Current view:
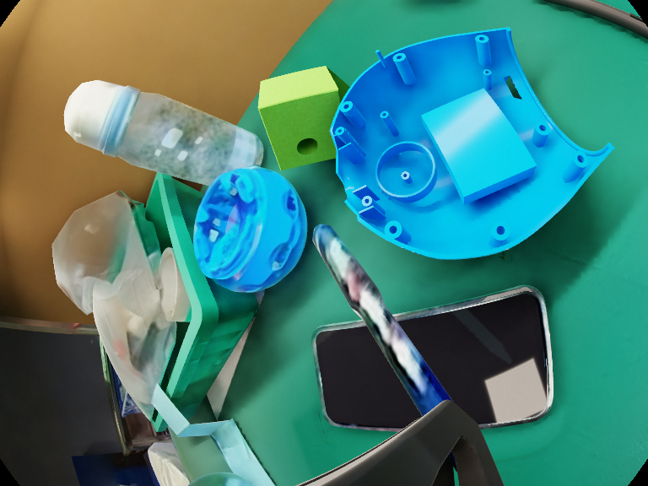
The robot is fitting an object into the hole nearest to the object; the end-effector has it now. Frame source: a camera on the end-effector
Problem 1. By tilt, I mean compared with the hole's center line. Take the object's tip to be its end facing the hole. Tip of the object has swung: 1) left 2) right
1

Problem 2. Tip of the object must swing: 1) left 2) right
2

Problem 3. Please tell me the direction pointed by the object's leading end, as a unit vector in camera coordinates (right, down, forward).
[-0.38, -0.58, 0.72]

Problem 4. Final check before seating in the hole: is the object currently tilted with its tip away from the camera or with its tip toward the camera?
It is tilted with its tip 14° away from the camera.

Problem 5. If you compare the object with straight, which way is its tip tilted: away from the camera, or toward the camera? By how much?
Away from the camera, 14 degrees

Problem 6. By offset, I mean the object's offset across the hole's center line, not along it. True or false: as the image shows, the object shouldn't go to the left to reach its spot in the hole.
True

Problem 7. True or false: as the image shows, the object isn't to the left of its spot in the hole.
False

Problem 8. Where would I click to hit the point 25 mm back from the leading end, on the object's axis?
(338, 258)

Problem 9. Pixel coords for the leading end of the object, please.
(318, 228)

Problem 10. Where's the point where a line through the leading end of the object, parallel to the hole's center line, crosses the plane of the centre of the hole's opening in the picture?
(303, 146)

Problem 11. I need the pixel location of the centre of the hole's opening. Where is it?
(307, 146)

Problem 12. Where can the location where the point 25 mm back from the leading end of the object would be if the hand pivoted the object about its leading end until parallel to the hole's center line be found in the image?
(326, 270)
